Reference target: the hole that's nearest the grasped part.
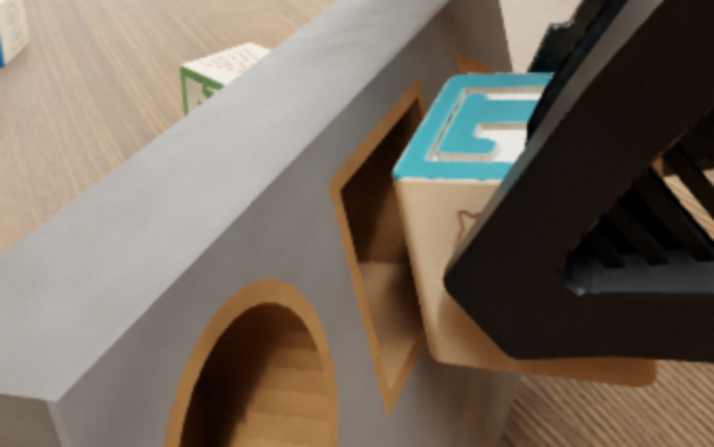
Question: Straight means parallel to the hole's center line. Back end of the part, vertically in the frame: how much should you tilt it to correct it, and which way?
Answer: 2.5°, up
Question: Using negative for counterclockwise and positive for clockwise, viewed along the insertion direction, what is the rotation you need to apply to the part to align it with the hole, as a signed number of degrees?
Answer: +4.6°
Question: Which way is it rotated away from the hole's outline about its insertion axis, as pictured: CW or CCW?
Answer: CCW
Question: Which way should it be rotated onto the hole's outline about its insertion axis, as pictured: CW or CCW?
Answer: CW
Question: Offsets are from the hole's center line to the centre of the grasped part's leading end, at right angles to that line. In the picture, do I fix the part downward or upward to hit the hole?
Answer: Fix it downward in the picture.
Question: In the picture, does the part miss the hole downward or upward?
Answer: It misses upward in the picture.
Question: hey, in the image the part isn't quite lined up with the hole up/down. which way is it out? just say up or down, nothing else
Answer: up
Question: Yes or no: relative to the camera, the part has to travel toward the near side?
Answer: No
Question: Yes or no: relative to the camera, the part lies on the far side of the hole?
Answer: No
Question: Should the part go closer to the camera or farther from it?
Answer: Farther
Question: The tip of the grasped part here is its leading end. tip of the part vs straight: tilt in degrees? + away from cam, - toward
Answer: -2.3°
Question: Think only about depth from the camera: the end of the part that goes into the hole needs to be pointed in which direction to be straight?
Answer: Away from the camera
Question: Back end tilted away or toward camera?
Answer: away
